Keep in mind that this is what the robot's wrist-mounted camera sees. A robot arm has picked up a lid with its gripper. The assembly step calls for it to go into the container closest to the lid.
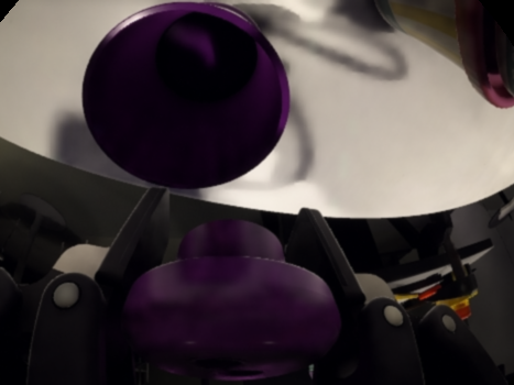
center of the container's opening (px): [177, 114]
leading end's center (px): [230, 259]
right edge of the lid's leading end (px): [280, 262]
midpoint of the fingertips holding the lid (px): [231, 221]
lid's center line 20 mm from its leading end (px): [230, 327]
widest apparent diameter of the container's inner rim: 195 px
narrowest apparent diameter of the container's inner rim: 171 px
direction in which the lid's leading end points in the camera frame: [-0.05, -0.61, 0.79]
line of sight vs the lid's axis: 51°
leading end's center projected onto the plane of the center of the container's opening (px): [230, 220]
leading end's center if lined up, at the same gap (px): [161, 157]

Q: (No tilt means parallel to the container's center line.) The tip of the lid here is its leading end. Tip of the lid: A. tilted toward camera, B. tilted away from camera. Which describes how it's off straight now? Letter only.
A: B

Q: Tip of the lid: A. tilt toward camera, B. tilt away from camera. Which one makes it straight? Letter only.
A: A

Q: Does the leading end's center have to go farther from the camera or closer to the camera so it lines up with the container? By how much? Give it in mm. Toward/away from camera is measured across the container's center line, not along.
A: 33.9 mm closer

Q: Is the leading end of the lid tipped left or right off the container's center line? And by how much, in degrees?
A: 3° right

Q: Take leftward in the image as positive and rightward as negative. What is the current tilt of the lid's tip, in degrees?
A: -3°
